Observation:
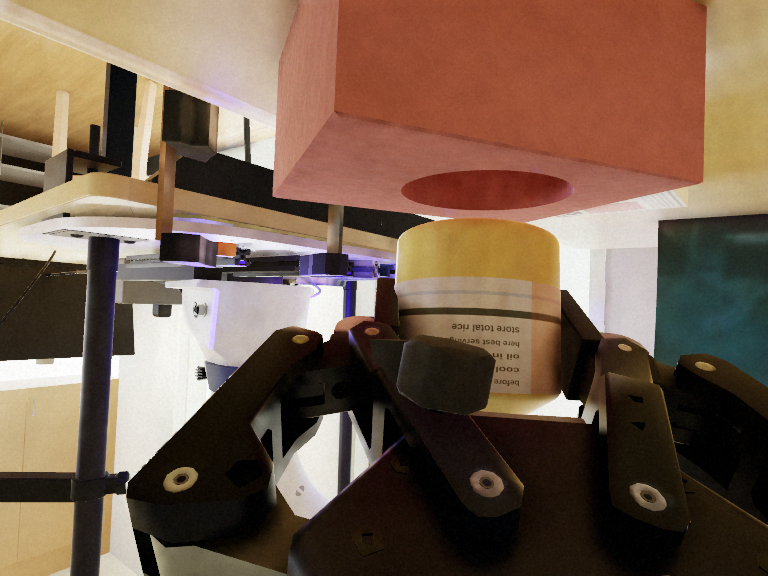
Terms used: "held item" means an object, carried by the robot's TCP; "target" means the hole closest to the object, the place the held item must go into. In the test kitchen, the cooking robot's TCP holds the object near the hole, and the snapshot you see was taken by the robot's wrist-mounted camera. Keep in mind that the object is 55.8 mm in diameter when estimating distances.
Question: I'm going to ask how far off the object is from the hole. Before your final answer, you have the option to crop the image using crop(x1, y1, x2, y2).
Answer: crop(300, 100, 690, 490)
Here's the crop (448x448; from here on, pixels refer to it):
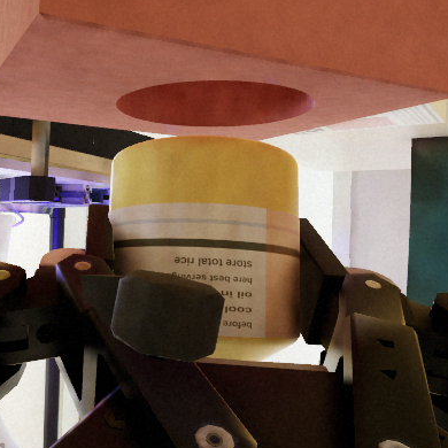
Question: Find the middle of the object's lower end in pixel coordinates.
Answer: [202, 158]
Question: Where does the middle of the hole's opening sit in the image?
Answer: [212, 107]
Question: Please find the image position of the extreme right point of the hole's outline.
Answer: [314, 107]
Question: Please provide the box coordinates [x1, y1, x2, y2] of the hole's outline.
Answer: [115, 80, 315, 126]
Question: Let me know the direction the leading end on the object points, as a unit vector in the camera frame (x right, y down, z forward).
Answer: [0.06, -0.99, 0.15]
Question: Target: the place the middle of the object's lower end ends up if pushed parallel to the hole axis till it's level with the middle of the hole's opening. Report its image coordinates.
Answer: [203, 108]
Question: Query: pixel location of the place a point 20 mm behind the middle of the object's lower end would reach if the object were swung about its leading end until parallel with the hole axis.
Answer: [199, 224]
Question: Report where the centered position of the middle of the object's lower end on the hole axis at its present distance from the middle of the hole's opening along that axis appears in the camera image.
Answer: [210, 158]
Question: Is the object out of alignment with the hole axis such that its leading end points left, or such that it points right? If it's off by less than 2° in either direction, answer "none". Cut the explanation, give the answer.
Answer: none
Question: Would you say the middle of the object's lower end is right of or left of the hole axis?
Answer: left
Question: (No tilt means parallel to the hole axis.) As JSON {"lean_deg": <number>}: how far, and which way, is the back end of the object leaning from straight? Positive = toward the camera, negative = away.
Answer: {"lean_deg": 7.2}
